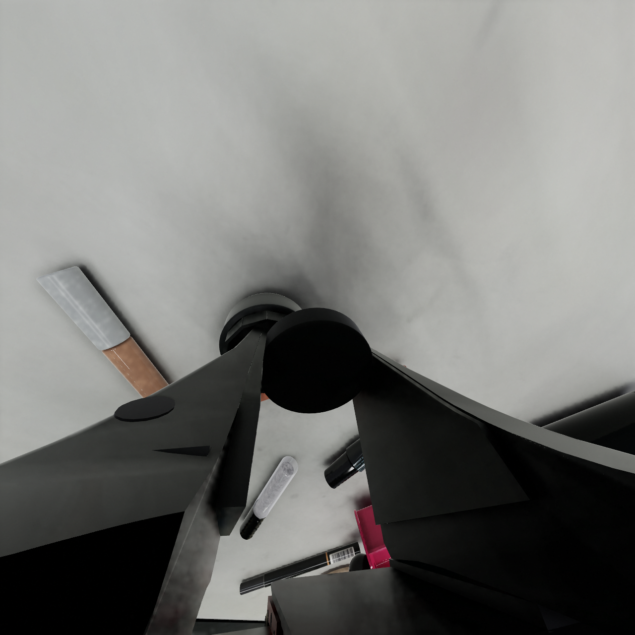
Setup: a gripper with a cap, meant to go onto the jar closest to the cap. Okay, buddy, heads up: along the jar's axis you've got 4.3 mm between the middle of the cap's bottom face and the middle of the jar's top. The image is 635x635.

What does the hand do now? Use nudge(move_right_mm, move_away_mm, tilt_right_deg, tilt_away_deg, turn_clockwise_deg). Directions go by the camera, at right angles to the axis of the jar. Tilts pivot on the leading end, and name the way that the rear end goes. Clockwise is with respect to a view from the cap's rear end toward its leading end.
nudge(-20.7, 1.1, 4, -1, 0)
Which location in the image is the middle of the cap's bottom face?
[313, 354]
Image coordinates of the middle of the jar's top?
[268, 359]
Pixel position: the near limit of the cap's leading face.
[308, 307]
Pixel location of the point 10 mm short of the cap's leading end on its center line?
[316, 368]
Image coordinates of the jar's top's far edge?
[276, 392]
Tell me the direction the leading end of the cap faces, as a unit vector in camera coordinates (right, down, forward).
[-0.14, -0.44, 0.89]
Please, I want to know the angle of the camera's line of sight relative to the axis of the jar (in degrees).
35.3
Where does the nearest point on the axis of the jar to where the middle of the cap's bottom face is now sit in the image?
[268, 365]
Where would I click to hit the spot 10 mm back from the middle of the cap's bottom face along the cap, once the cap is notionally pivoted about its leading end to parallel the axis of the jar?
[318, 367]
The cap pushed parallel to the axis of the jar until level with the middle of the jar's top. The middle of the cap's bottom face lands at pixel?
[311, 349]
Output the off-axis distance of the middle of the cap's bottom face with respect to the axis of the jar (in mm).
21
